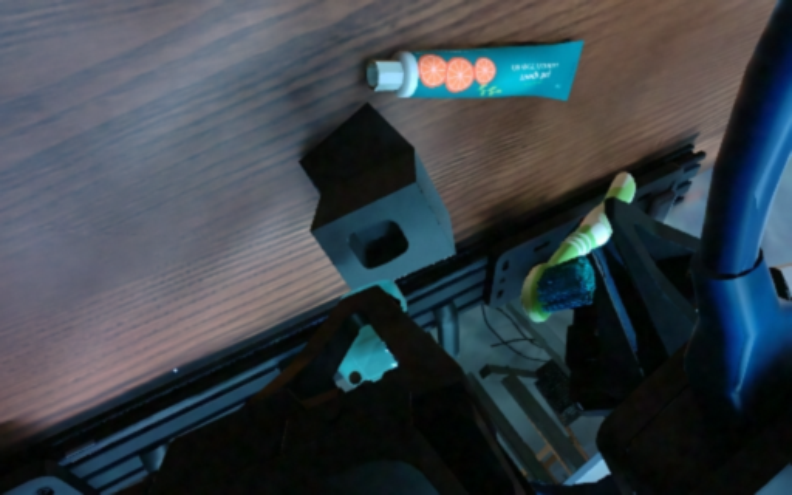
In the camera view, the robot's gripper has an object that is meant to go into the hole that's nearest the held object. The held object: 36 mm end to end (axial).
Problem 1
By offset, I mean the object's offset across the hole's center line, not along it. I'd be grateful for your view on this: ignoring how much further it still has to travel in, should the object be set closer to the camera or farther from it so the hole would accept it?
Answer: closer
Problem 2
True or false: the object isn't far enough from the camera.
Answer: False
